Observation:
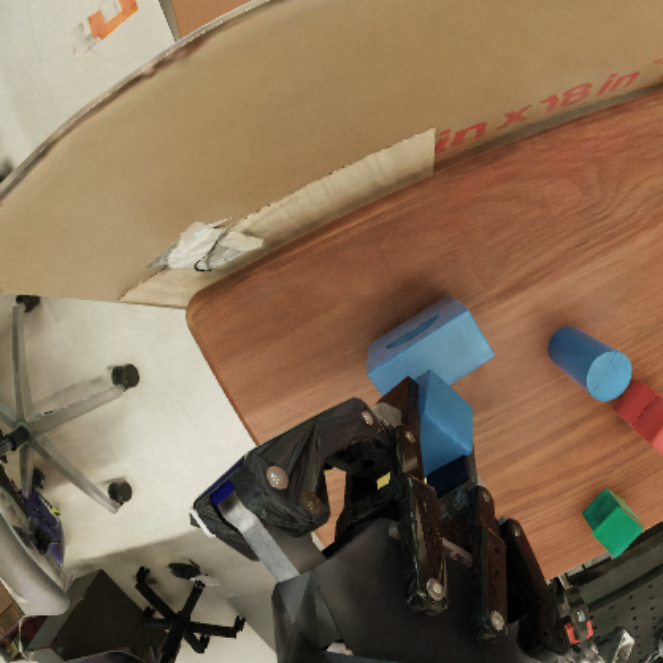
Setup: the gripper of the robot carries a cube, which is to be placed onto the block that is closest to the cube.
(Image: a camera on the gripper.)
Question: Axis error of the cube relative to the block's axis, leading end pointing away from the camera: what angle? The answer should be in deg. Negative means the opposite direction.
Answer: -14
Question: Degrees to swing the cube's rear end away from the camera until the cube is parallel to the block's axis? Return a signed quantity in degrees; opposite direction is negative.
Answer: -14
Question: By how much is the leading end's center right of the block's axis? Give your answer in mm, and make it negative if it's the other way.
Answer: -8
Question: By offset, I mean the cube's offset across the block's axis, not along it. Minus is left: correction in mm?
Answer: 8 mm
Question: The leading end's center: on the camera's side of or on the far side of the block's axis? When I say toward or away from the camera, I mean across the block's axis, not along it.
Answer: Far side
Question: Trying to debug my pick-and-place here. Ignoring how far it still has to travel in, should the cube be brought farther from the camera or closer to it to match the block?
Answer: Closer
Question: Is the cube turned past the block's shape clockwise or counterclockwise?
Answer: counterclockwise
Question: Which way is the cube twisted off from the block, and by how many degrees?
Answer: Counterclockwise, 12°
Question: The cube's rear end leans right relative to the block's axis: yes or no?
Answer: No
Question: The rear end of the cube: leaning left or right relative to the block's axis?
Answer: Left
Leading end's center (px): (428, 404)
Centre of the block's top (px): (432, 365)
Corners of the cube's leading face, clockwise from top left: (383, 401), (430, 367), (473, 407), (426, 436)
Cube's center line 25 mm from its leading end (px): (422, 443)
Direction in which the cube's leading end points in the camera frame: [0.16, -0.52, 0.84]
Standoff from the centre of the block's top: 26 mm
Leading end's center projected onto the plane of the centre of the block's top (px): (422, 384)
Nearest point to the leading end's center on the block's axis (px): (438, 382)
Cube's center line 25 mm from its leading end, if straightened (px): (435, 428)
